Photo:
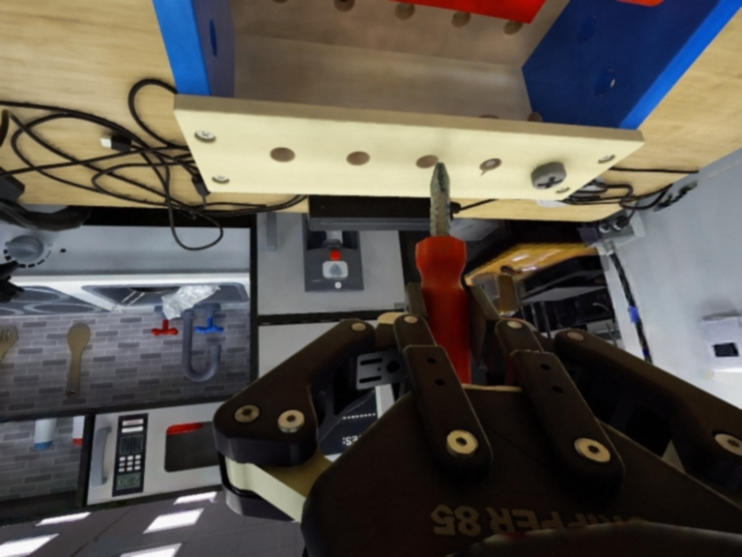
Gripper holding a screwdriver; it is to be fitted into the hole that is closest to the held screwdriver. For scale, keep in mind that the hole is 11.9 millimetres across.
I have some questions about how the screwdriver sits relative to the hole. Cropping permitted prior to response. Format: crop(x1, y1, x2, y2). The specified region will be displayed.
crop(390, 120, 490, 220)
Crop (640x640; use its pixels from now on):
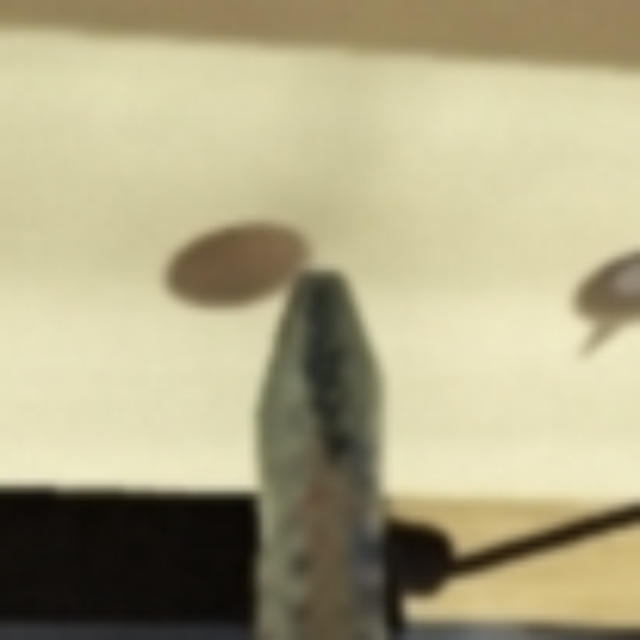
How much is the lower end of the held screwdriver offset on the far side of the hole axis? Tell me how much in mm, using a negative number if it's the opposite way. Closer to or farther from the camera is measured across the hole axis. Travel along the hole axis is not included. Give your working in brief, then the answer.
Leading end at (318, 282), hole at (238, 268)
Gap along the axis ≈ 4.1 mm
Pushed straight in, it lands at (312, 241)
Its miss has a component of 10.4 px nearer to the camera
Scale that way ≈ 6.22 px/mm
Offset = 10.4 / 6.22 = 1.7 mm
=> -1.7
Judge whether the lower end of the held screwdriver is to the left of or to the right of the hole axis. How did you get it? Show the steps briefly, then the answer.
Leading end at (318, 282), hole at (238, 268)
Gap along the axis ≈ 4.1 mm
Pushed straight in, it lands at (312, 241)
Its miss has a component of 77.8 px to the right
Scale that way ≈ 11.61 px/mm
Offset = 77.8 / 11.61 = 6.7 mm
=> right
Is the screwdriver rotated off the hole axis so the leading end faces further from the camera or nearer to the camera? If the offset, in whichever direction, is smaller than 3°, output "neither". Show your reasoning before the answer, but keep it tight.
If it were straight, the screwdriver would be seen about 59° from end-on
It's seen about 50° from end-on
Its back end leans 59 - 50 = 9° nearer to the camera, so its leading end points further from the camera
=> further
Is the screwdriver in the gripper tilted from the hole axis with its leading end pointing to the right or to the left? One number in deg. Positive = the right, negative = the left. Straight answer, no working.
7
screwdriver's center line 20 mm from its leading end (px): (320, 472)
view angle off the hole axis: 58°
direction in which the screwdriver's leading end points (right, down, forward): [0.07, -0.93, 0.37]
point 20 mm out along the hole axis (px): (267, 467)
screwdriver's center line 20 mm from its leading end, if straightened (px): (351, 486)
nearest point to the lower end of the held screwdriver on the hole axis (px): (244, 308)
